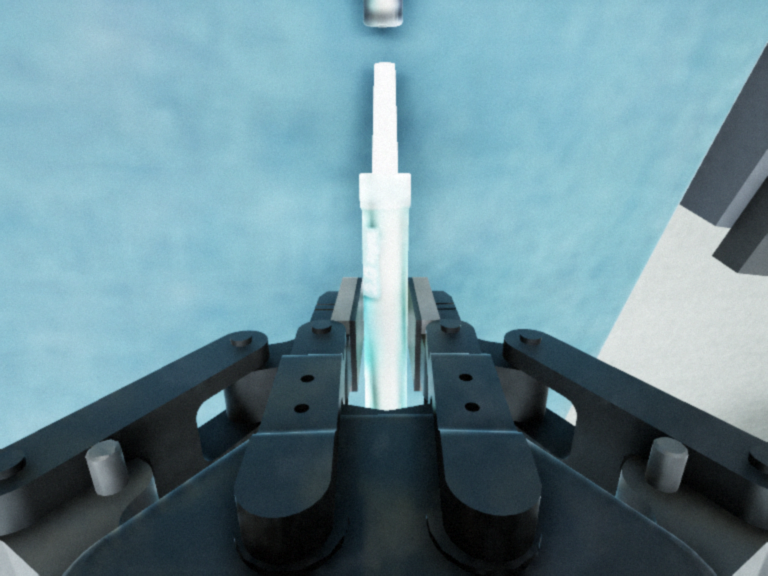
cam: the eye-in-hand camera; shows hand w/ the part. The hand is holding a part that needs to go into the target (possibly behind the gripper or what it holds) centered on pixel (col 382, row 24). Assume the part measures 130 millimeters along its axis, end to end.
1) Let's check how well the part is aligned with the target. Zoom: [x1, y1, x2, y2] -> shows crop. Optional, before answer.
[290, 0, 500, 210]
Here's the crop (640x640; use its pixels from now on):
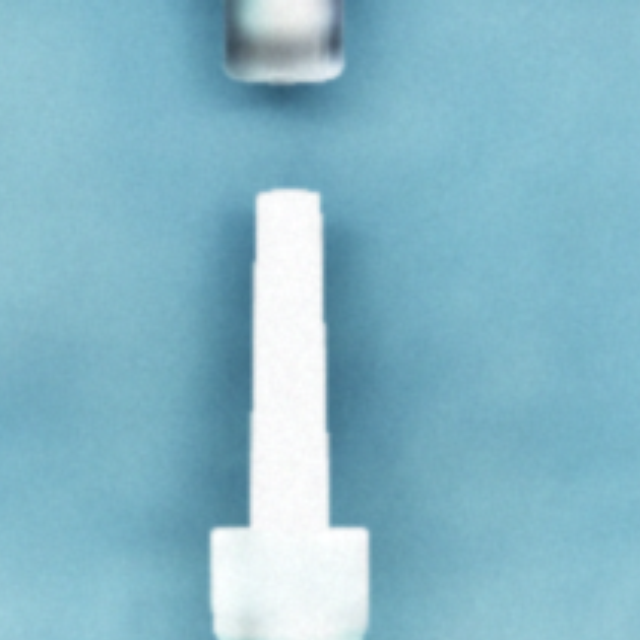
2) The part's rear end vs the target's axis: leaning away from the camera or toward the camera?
toward
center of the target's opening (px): (283, 76)
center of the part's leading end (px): (288, 196)
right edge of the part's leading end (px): (320, 196)
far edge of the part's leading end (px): (288, 202)
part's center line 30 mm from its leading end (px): (289, 521)
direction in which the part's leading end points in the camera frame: [0.00, -0.96, -0.27]
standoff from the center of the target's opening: 9.8 mm
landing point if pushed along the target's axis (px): (288, 78)
